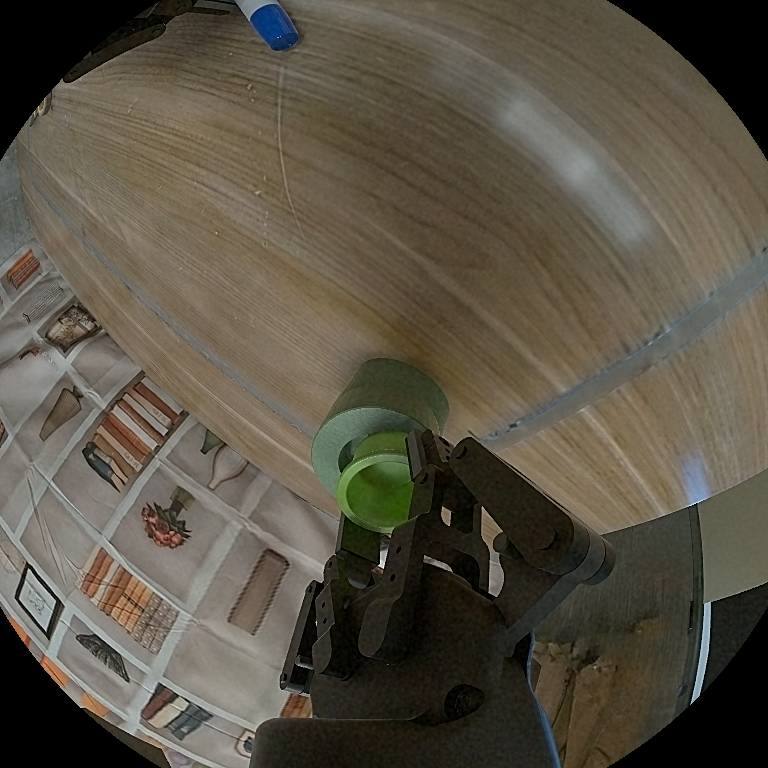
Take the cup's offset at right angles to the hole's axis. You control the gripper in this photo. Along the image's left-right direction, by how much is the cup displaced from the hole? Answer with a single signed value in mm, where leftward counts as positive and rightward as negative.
-7 mm
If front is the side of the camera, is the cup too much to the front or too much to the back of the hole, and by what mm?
Too much to the front, 11 mm.
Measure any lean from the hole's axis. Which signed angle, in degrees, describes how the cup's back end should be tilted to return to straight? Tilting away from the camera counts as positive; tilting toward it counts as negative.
+4°
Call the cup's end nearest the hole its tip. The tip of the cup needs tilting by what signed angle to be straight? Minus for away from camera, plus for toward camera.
+4°
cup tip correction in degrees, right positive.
4
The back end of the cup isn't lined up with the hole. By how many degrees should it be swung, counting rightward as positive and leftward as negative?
-4°
